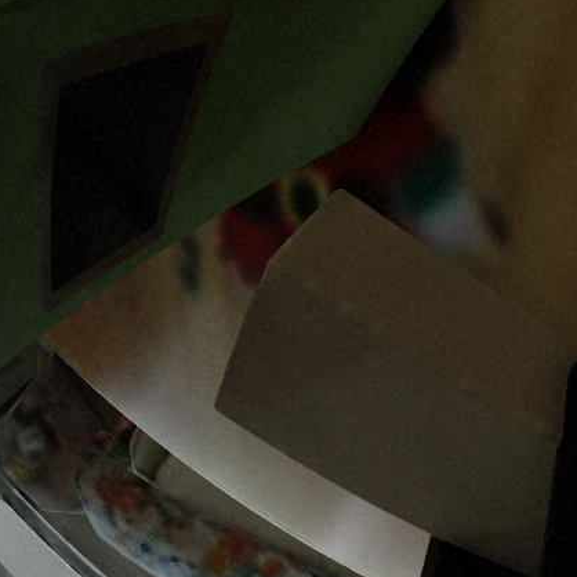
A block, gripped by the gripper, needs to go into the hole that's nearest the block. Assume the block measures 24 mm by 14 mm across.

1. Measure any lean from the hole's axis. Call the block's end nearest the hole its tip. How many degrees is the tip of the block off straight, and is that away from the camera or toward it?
3.5°, toward the camera

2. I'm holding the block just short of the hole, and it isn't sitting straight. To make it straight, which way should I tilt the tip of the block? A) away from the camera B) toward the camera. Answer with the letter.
A

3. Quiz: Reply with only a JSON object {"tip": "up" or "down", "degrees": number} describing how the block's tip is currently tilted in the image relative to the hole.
{"tip": "down", "degrees": 9.0}

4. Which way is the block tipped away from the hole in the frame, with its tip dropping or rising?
dropping

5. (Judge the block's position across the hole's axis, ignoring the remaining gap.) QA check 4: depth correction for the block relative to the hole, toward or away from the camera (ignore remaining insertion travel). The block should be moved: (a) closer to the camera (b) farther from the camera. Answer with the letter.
a

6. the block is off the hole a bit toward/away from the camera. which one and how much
away, 7.5 mm

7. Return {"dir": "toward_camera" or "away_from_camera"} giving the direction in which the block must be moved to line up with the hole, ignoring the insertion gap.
{"dir": "toward_camera"}
